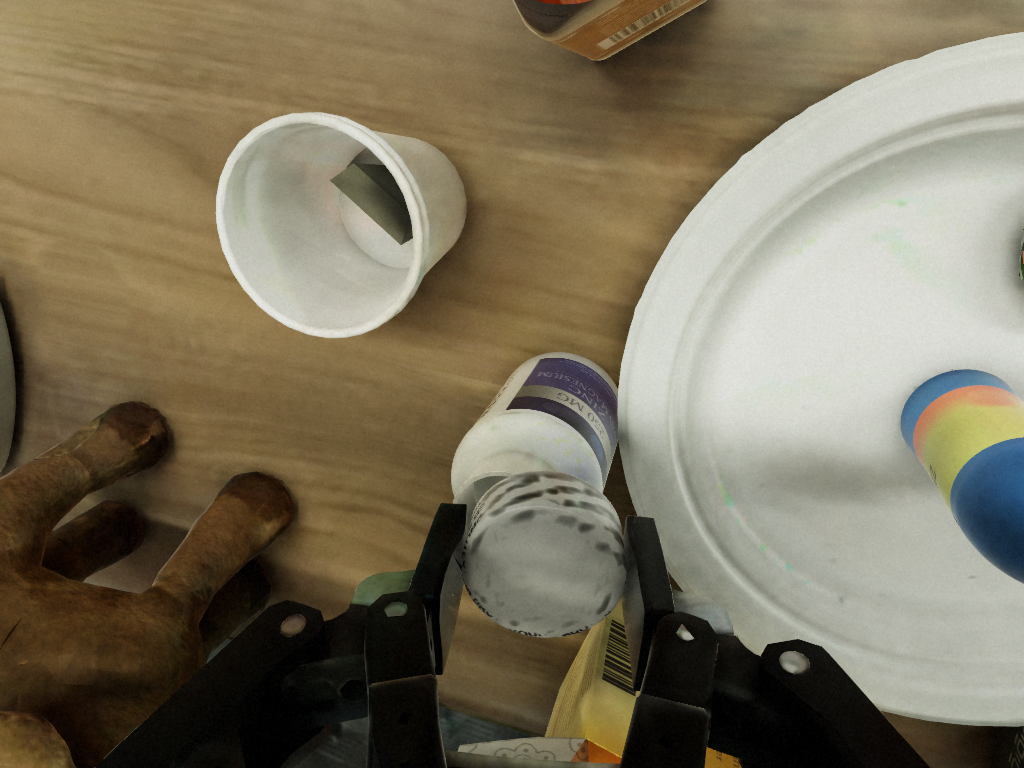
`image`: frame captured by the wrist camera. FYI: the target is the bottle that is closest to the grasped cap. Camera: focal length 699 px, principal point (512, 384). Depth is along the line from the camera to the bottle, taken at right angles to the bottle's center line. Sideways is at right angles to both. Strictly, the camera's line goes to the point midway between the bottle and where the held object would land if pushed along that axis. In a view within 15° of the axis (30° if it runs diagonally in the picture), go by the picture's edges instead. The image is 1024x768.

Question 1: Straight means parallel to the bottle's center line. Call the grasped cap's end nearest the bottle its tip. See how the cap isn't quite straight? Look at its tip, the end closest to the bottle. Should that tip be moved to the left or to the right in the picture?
Right
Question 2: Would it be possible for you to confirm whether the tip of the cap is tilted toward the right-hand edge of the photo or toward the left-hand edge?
It is tilted toward the left-hand edge.
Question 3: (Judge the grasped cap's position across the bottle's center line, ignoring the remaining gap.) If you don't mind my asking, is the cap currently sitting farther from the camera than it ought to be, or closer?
closer
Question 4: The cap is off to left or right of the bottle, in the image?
Right
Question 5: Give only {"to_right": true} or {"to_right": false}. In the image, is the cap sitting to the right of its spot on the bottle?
{"to_right": true}
